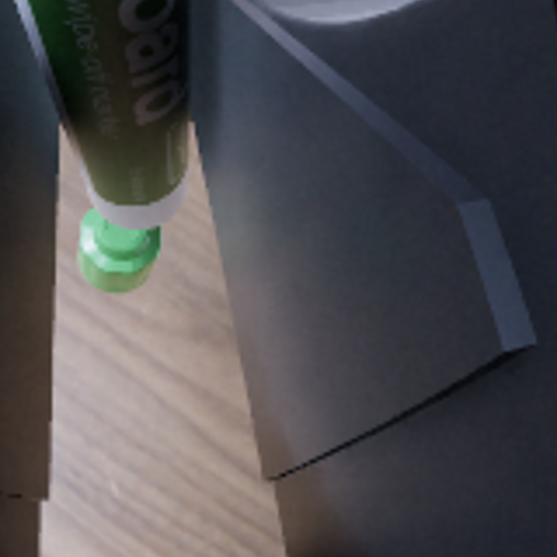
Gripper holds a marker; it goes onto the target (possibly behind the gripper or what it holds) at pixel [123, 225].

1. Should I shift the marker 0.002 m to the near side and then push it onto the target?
No. Swing the marker's top 8° right, pivoting on its lower end. Then make that move, and slide it straight on.
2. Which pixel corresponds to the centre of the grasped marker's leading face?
(138,182)
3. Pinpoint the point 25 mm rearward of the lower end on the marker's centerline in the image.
(128,125)
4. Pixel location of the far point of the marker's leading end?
(148,137)
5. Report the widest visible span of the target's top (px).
55
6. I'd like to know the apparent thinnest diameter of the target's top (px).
52
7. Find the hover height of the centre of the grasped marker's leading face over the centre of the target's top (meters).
0.020
